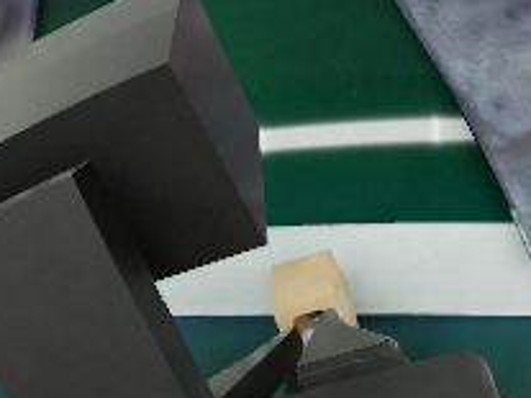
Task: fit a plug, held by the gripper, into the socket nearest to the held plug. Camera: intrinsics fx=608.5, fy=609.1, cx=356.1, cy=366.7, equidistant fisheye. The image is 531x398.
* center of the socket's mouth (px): [311, 320]
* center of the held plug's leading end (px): [319, 319]
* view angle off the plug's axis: 45°
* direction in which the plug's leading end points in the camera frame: [-0.11, -0.76, 0.64]
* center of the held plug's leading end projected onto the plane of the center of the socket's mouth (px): [318, 312]
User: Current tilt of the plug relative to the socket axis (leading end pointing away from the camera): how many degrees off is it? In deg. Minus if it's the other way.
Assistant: -5
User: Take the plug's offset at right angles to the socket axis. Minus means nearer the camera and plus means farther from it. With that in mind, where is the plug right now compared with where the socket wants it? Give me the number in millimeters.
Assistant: -3.5 mm
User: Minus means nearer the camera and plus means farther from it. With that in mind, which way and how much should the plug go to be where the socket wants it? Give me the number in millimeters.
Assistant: +3.5 mm
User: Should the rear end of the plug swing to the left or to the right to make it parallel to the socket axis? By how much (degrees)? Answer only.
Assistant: 0°
